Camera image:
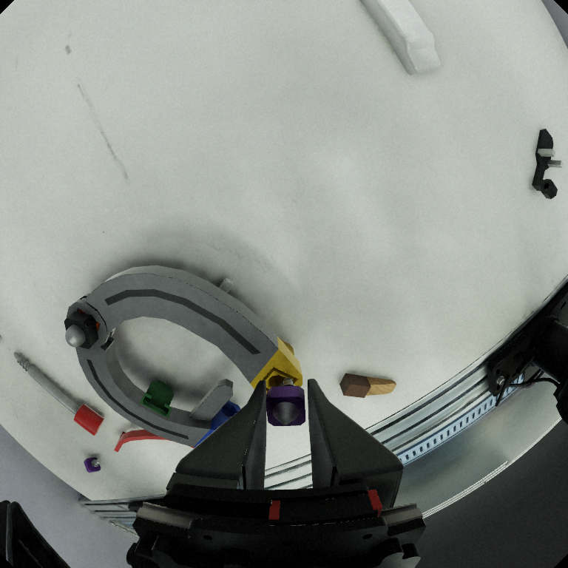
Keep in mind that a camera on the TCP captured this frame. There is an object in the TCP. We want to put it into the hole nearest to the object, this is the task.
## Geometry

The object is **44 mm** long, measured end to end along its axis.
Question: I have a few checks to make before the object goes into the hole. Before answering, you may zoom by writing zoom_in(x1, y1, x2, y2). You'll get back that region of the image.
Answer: zoom_in(250, 330, 350, 430)
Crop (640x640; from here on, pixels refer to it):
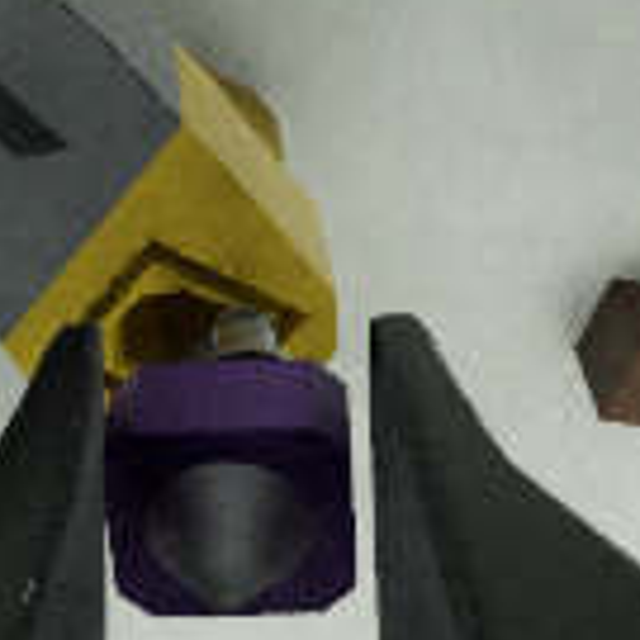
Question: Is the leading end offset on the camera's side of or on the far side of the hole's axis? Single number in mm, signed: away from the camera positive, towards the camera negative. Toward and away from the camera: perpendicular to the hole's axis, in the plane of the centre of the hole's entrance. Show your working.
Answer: Leading end at (244, 323), hole at (174, 339)
Gap along the axis ≈ 3.2 mm
Pushed straight in, it lands at (241, 304)
Its miss has a component of 28.0 px towards the camera
Scale that way ≈ 7.15 px/mm
Offset = 28.0 / 7.15 = 3.9 mm
Answer: -3.9
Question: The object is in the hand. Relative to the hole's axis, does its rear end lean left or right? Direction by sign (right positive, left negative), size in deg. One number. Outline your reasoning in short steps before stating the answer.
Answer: Leading end at (244, 323)
30 mm back along its center line: (231, 499)
If it were straight, that would be at (273, 537)
The difference has a component of 37.8 px left
At about 11.46 px/mm, that's 37.8 / 11.46 = 3.3 mm
Its rear end leans asin(3.3 / 30) = 6° that way, so its leading end points right
Answer: -6
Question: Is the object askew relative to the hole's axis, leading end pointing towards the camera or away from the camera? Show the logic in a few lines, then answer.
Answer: Leading end at (244, 323)
30 mm back along its center line: (231, 499)
If it were straight, that would be at (273, 537)
The difference has a component of 37.2 px towards the camera
At about 7.48 px/mm, that's 37.2 / 7.48 = 5.0 mm
Its rear end leans asin(5.0 / 30) = 10° that way, so its leading end points away from the camera
Answer: away
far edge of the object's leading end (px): (246, 349)
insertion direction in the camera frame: [-0.07, -0.34, 0.94]
